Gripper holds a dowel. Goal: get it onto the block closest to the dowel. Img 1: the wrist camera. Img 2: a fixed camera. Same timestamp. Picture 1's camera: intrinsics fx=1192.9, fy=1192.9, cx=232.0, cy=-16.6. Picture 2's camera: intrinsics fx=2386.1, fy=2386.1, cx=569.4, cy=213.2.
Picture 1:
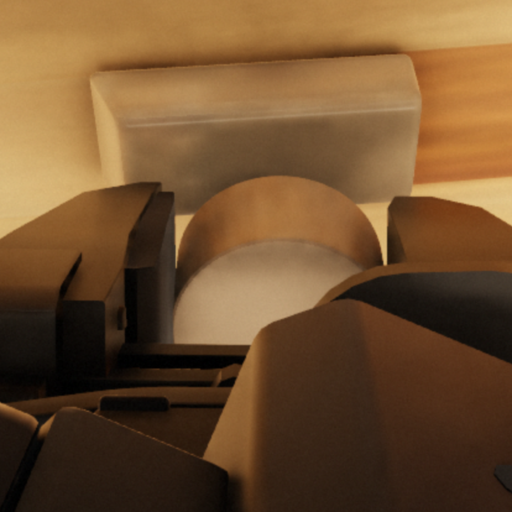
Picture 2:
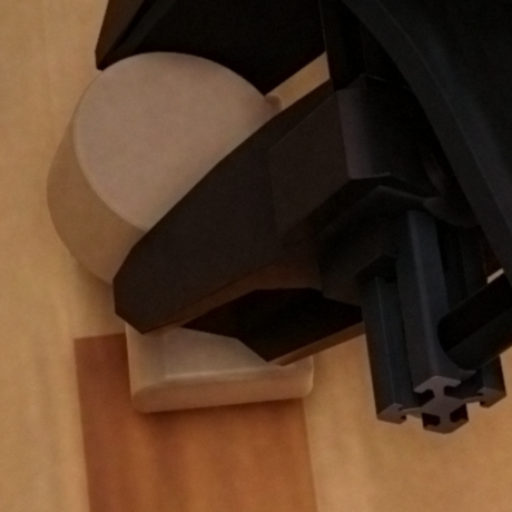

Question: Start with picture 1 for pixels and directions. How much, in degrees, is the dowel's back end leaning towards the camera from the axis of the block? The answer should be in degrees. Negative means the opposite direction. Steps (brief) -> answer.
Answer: If it were straight, the dowel would be seen about 53° from end-on
It's seen about 35° from end-on
Its back end leans 53 - 35 = 18° nearer to the camera, so its leading end points further from the camera
Final answer: 18
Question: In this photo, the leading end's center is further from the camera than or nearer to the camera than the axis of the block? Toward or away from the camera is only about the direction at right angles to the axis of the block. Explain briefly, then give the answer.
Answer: Picture 1: leading end at (279, 261), block at (270, 166)
Picture 2: leading end at (153, 205), block at (214, 233)
Let g be the gap along the axis, d the offset away from picture 1's camera, and s the offset to the right in picture 1
s ≈ -0.4 mm
In picture 1 it looks 12.5 mm out along the axis: 0.75 g + 0.66 d = 12.5
In picture 2 it looks -7.3 mm across the axis (right is positive): -0.99 d + 0.13 s = -7.3
Solving: g = 10.2 mm, d = 7.3 mm
Final answer: further
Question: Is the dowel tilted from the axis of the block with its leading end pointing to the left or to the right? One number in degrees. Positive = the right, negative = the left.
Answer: 3
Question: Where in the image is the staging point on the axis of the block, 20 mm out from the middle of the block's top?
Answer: (285, 290)
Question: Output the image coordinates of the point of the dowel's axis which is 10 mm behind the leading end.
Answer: (280, 309)
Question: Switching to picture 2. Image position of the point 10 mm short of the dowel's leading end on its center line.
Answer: (175, 163)
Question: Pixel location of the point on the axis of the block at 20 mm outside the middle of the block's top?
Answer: (211, 163)
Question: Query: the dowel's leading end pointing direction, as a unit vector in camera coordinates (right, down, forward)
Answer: [-0.40, 0.50, 0.77]
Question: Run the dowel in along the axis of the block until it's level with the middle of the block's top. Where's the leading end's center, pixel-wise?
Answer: (157, 239)
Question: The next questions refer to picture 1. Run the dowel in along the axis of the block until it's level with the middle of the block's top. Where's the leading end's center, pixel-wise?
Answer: (272, 201)
